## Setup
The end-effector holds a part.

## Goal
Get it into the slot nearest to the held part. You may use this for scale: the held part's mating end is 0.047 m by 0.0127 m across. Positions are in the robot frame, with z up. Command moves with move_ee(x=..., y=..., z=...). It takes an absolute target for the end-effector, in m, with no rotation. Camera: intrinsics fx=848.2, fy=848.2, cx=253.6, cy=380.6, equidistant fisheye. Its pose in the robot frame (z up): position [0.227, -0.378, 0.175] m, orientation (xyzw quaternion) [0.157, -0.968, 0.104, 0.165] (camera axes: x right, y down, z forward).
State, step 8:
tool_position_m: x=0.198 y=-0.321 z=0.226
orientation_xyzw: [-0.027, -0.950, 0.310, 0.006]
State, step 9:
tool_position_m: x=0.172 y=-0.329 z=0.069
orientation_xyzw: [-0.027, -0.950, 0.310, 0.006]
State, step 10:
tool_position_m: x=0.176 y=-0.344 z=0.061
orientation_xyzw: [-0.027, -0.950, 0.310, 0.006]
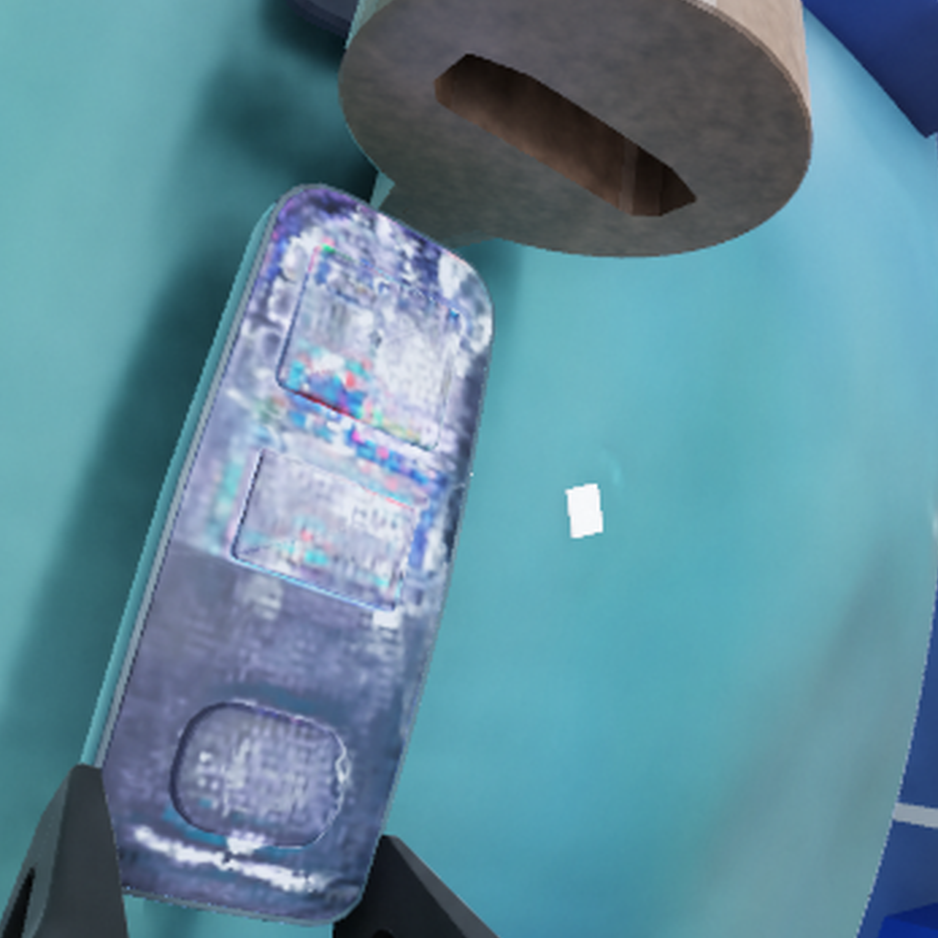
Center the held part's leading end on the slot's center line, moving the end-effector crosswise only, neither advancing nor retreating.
move_ee(x=0.160, y=-0.344, z=0.089)

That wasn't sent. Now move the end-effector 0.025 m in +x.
move_ee(x=0.201, y=-0.344, z=0.061)
